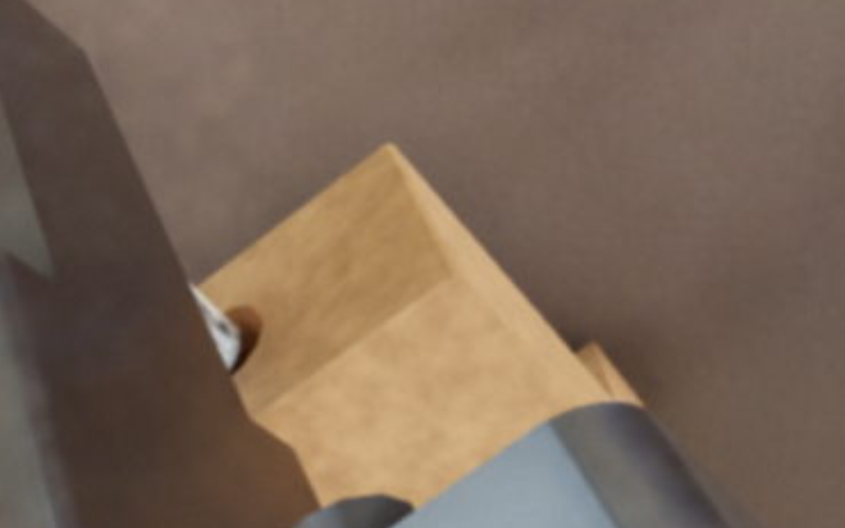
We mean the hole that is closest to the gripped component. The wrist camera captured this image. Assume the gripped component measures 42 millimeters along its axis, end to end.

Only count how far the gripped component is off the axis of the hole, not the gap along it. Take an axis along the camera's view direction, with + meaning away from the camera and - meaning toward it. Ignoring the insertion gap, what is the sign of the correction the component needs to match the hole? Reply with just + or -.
+
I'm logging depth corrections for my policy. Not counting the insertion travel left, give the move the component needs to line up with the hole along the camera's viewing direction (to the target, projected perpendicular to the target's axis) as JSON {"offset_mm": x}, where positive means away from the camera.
{"offset_mm": 2.7}
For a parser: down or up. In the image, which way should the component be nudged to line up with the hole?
up
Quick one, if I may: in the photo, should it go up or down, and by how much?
Up, 2.2 mm
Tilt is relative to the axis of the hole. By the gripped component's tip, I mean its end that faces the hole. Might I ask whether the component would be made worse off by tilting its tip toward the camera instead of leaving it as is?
Yes
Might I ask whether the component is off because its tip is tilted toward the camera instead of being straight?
Yes
